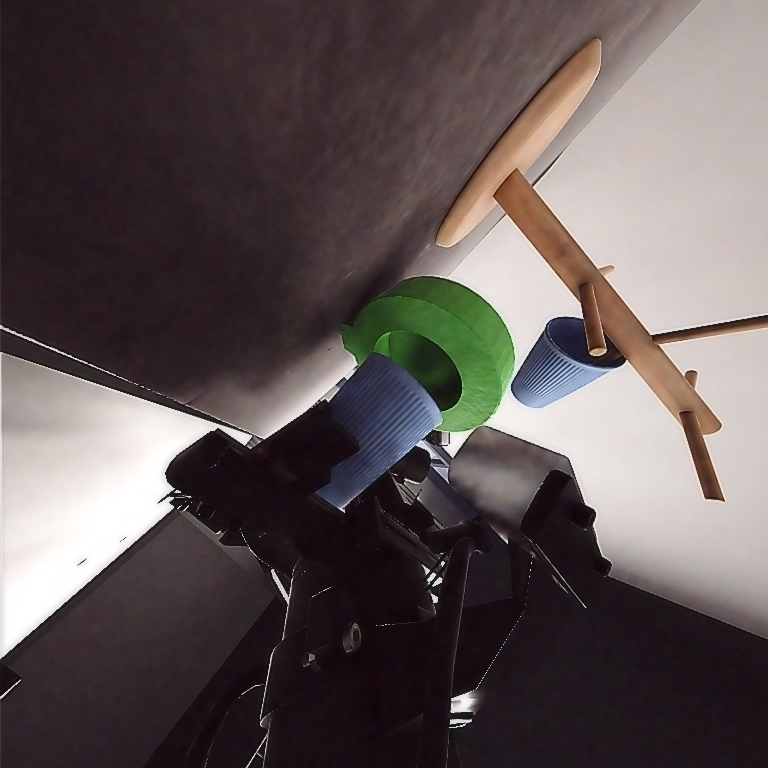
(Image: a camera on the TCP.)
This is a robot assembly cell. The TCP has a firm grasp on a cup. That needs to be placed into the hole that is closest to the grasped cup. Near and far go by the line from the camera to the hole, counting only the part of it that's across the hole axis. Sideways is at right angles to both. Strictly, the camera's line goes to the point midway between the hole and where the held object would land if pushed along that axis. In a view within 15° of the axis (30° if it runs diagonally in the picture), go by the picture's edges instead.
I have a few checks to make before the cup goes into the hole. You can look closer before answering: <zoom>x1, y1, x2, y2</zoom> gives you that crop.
<zoom>280, 290, 490, 500</zoom>
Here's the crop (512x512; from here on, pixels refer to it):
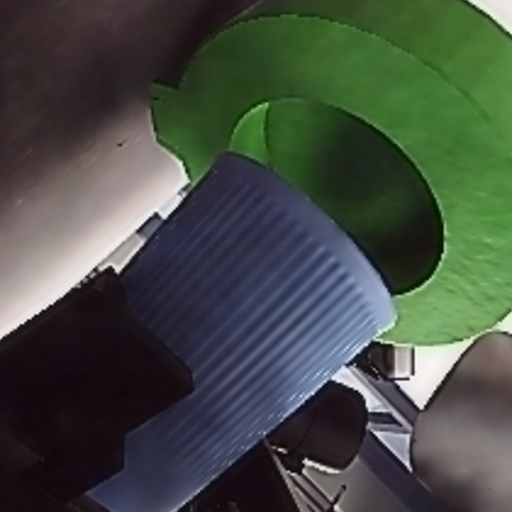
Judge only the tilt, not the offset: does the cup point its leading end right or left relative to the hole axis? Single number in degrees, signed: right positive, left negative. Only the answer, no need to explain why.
+4
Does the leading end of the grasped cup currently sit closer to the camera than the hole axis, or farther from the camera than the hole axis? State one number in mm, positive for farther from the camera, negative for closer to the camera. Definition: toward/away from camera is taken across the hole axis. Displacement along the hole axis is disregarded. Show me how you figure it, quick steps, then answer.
Leading end at (301, 241), hole at (325, 207)
Gap along the axis ≈ 18.8 mm
Pushed straight in, it lands at (328, 208)
Its miss has a component of 1.5 px closer to the camera
Scale that way ≈ 1.74 px/mm
Offset = 1.5 / 1.74 = 0.9 mm
Final answer: -0.9
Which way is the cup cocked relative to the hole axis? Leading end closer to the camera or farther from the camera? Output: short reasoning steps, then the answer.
If it were straight, the cup would be seen about 55° from end-on
It's seen about 75° from end-on
Its back end leans 75 - 55 = 20° farther from the camera, so its leading end points closer to the camera
Final answer: closer
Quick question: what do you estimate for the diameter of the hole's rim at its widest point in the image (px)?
246 px
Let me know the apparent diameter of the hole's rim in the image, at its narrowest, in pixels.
158 px
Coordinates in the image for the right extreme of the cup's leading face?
(389, 326)
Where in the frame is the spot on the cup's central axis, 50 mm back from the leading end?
(197, 346)
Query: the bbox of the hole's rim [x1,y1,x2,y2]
[228, 98, 443, 297]
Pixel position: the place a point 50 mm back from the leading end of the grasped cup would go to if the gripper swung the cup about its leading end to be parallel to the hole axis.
(212, 346)
